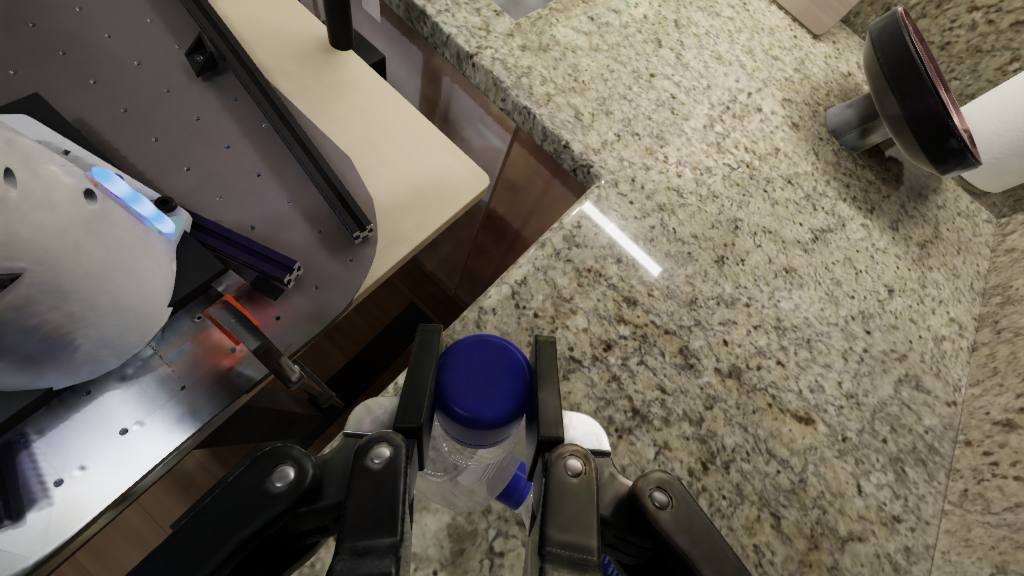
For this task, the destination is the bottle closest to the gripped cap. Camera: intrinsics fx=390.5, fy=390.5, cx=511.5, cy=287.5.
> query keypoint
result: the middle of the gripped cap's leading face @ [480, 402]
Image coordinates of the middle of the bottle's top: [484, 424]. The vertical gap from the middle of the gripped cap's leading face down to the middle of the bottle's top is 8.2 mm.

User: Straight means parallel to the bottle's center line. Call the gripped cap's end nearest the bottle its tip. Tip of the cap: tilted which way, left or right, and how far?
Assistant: 7° to the right

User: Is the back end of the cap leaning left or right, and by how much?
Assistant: Left, 7°
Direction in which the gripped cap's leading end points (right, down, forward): [-0.12, 0.61, 0.78]

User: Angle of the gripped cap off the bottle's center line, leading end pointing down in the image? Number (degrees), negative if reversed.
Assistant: +17

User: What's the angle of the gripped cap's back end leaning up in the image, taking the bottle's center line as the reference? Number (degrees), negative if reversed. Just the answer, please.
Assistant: +17

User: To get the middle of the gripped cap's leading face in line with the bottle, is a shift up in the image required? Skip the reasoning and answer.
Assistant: No

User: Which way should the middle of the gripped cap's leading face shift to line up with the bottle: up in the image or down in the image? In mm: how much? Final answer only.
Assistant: 6.6 mm down
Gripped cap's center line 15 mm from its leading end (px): [483, 384]
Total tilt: 19°
